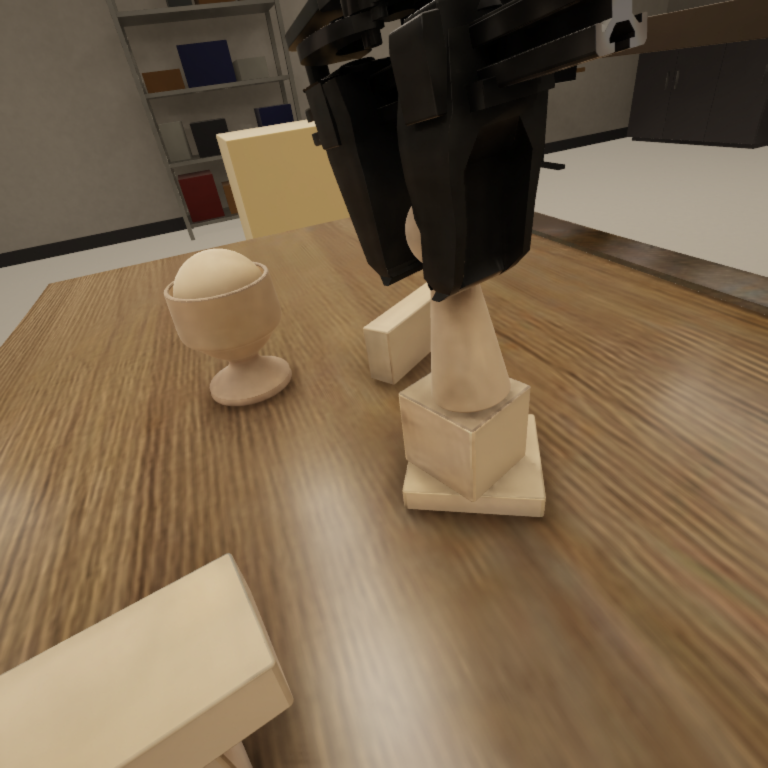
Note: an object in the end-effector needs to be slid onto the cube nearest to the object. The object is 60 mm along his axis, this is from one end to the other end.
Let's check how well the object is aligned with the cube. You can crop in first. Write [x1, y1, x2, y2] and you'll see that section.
[350, 260, 630, 540]
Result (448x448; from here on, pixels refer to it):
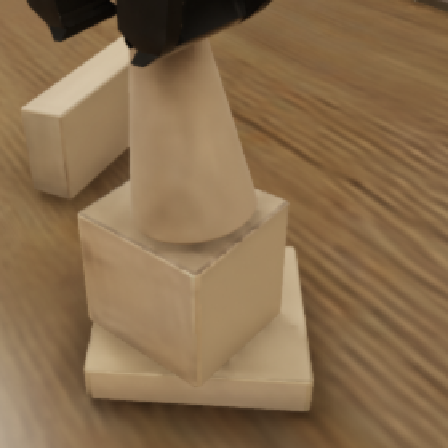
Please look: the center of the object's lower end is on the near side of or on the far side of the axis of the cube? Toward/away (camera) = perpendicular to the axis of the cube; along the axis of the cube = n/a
Near side
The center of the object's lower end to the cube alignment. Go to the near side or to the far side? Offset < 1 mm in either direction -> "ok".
Far side
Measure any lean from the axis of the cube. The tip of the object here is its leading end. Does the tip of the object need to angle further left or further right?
Further left
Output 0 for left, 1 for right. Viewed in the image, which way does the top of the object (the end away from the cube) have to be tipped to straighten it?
1
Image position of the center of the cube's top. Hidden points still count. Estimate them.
(181, 206)
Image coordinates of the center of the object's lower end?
(192, 207)
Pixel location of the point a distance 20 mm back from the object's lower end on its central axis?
(178, 116)
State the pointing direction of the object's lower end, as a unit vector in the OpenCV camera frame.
[0.23, 0.82, 0.52]
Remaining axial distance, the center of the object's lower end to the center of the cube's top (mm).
2 mm
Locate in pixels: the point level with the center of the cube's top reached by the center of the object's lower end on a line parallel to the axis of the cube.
(192, 214)
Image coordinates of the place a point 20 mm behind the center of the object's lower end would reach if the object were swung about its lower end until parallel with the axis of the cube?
(191, 116)
